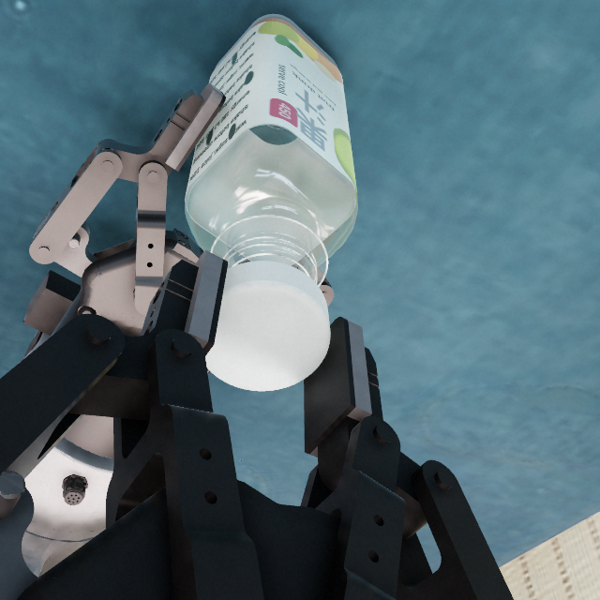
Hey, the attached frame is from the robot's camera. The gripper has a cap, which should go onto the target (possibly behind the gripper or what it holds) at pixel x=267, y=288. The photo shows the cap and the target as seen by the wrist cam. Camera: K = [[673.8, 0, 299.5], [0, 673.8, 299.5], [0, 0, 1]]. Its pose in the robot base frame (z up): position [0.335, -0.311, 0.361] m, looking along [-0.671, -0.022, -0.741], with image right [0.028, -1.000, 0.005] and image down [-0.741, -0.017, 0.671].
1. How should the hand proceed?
Swing the cap's tail end 2° left and 10° away from the camera, pivoting on its leading end. Move the cap 20 mm away from the camera. Then guide it straight on.

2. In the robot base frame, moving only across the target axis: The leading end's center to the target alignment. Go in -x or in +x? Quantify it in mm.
-x, 20 mm

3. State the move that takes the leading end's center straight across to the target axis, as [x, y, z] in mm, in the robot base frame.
[-20.1, -0.4, 0.0]

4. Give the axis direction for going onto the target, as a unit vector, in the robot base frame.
[0.00, 0.00, -1.00]

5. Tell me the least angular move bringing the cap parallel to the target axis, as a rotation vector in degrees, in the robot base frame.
[-3, -9, 0]

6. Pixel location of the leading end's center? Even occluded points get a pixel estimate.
[262, 317]

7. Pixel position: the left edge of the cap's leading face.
[196, 315]

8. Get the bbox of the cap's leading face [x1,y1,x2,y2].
[196, 260, 327, 369]

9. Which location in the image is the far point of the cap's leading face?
[260, 369]

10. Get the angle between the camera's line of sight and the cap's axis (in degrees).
34°

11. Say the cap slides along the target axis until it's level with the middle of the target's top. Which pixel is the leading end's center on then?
[266, 243]
